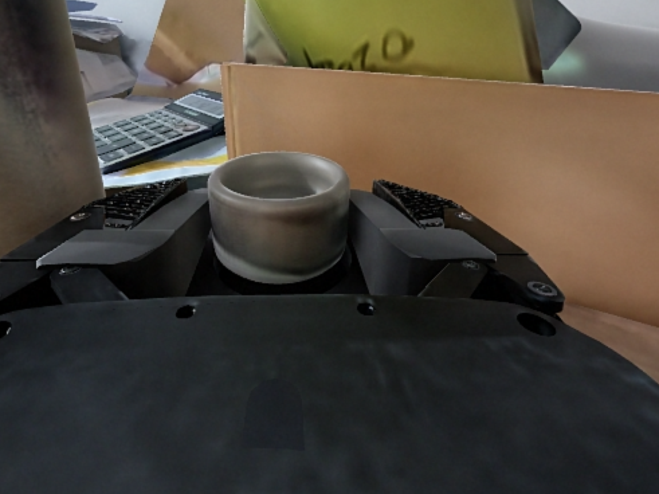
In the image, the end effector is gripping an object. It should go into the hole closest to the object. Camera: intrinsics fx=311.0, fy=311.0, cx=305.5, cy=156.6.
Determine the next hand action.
Shift the object 1.0 mm right and 4.9 mm to the near side. Then slide it straight in.
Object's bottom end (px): [281, 241]
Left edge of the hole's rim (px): [214, 252]
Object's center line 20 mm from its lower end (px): [280, 204]
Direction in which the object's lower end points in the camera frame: [-0.02, 0.94, 0.33]
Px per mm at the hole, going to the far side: 1.3
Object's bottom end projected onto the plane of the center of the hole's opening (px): [281, 244]
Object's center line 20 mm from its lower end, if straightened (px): [280, 204]
